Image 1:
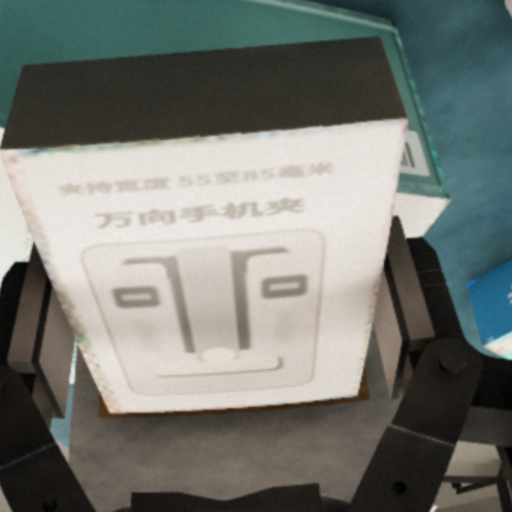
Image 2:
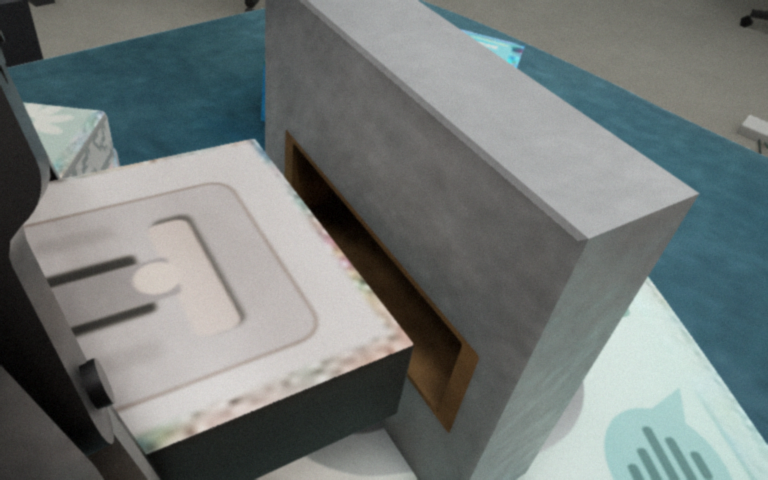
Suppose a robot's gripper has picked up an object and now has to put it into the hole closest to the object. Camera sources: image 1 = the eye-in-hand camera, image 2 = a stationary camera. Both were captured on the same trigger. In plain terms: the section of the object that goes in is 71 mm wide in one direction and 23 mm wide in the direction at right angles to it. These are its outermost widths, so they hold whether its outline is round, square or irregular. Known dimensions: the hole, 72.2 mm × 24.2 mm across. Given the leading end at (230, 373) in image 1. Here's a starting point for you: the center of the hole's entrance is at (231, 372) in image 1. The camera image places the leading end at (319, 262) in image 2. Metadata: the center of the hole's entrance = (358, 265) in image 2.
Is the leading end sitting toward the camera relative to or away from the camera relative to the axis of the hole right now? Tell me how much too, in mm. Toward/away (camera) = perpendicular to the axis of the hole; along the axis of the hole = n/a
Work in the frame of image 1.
toward, 5 mm

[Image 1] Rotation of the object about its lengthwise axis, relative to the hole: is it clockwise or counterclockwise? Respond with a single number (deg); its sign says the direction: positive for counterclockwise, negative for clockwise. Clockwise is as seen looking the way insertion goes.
0

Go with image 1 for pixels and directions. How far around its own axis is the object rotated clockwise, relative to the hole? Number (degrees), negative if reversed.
0

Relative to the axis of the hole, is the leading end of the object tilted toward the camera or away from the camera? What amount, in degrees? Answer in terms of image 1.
toward, 1 degree

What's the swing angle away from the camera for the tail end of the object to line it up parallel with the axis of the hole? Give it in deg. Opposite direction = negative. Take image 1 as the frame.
-1
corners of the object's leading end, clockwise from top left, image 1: (112, 345), (347, 328), (358, 396), (109, 413)
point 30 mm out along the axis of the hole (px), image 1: (222, 327)
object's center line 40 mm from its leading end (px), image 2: (135, 325)
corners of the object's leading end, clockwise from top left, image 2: (254, 137), (416, 344), (398, 414), (257, 208)
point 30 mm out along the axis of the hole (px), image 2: (238, 307)
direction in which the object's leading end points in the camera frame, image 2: [0.84, -0.29, 0.46]
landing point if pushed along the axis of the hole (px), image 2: (359, 248)
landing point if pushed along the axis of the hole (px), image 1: (233, 387)

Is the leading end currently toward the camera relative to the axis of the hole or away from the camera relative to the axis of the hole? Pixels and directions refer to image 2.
toward

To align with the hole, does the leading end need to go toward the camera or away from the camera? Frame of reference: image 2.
away

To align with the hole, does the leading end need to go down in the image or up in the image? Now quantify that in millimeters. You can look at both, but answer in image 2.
down, 4 mm
